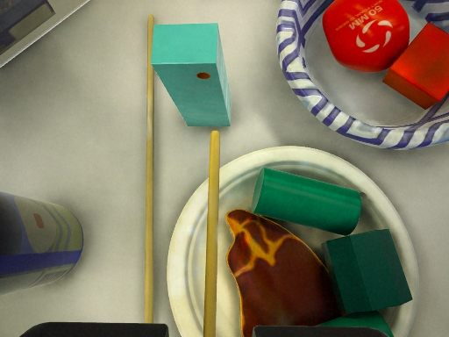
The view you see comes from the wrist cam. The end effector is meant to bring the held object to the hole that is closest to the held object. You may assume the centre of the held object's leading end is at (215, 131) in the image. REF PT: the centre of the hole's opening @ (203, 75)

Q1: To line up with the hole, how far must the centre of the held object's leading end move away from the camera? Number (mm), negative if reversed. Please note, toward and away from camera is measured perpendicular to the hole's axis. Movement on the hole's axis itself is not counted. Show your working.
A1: Leading end at (215, 131), hole at (203, 75)
Gap along the axis ≈ 28.9 mm
Pushed straight in, it lands at (217, 74)
Its miss has a component of 2.4 px nearer to the camera
Scale that way ≈ 1.0 px/mm
Offset = 2.4 / 1.0 = 2.4 mm
=> 2.4

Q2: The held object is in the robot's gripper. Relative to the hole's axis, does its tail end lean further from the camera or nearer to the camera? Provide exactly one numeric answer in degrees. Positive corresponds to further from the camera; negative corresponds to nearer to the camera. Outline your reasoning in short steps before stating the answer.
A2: If it were straight, the held object would be seen about 71° from end-on
It's seen about 71° from end-on
Its tail end leans 71 - 71 = 0°
=> 0

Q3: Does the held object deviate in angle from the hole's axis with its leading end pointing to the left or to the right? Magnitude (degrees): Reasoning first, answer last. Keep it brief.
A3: Leading end at (215, 131)
50 mm back along its center line: (212, 242)
If it were straight, that would be at (210, 242)
The difference has a component of 1.4 px to the right
At about 2.33 px/mm, that's 1.4 / 2.33 = 0.6 mm
Its tail end leans asin(0.6 / 50) = 1° that way, so its leading end points to the left
=> 1 degree left

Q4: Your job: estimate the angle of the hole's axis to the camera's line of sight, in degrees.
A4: 63

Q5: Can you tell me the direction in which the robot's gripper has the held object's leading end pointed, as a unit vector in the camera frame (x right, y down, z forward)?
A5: [0.02, -0.97, 0.23]

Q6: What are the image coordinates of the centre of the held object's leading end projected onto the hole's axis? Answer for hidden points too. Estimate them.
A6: (200, 132)
